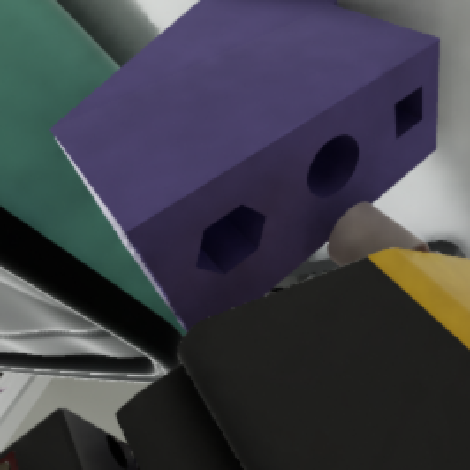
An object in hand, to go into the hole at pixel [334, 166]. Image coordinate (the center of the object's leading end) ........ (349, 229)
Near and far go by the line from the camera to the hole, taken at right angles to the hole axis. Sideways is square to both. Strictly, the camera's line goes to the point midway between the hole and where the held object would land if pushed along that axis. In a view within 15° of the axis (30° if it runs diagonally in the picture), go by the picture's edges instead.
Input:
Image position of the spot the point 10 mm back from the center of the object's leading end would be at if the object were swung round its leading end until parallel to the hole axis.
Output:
(373, 247)

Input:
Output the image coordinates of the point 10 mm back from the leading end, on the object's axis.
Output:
(374, 248)

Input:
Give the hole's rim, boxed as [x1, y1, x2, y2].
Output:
[307, 134, 358, 197]

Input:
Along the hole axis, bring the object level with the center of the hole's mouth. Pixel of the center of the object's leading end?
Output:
(329, 214)

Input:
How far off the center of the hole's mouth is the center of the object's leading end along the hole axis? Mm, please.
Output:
9.0 mm

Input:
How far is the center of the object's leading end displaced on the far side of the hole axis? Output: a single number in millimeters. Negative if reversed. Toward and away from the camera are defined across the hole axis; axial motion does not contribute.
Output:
12.0

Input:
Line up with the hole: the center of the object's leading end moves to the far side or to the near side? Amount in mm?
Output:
12.0 mm to the near side

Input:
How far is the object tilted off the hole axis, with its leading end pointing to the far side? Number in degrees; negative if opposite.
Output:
-4.3
